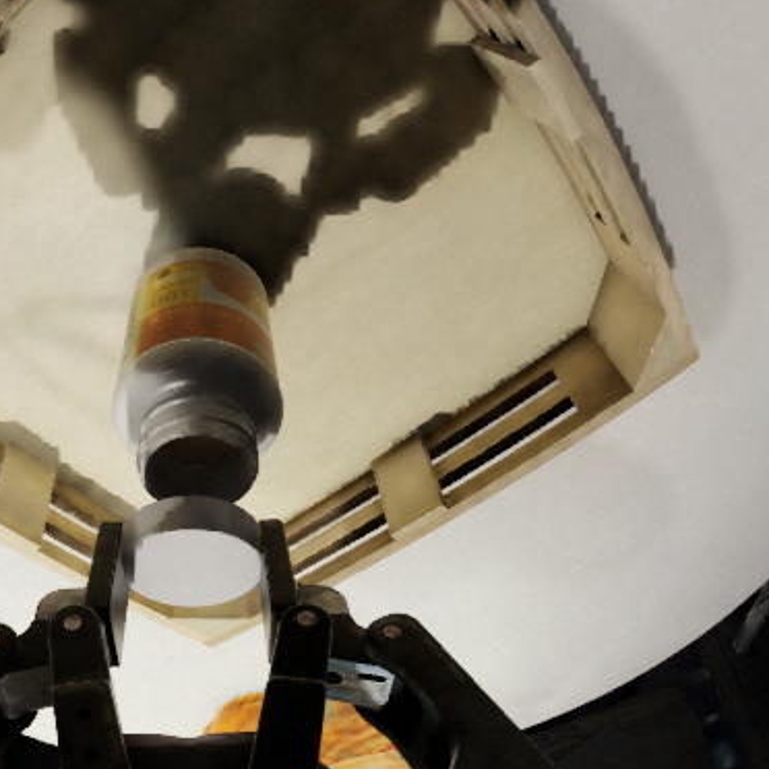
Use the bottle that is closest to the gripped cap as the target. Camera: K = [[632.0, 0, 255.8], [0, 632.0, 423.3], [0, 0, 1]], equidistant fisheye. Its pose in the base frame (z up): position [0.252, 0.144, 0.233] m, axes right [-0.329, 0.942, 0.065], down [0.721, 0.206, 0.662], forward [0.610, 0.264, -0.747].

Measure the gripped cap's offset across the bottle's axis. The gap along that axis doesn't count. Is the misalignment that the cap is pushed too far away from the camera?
Yes
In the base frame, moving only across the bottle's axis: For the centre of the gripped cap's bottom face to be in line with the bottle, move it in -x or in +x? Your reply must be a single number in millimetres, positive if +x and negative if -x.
-8.1
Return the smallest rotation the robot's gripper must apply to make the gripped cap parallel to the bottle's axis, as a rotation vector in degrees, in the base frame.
[1, -2, 0]
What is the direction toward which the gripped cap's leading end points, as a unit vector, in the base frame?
[-0.04, -0.02, -1.00]
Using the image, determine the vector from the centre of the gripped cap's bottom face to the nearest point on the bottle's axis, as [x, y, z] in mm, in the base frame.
[-8.1, -0.5, 0.0]
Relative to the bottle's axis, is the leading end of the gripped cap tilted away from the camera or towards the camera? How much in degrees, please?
3 degrees towards
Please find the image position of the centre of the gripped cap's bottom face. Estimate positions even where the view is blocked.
(191, 540)
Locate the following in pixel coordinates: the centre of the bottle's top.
(197, 475)
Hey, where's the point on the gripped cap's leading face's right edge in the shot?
(262, 539)
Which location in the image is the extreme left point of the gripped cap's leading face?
(121, 539)
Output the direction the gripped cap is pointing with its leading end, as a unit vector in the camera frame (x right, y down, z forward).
[-0.07, -0.70, 0.71]
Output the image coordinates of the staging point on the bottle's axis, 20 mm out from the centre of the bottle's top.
(197, 526)
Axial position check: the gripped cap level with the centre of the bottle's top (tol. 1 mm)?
no
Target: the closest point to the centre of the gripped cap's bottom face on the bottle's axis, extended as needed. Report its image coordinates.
(197, 522)
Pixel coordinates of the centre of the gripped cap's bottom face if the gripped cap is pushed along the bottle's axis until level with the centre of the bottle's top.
(192, 492)
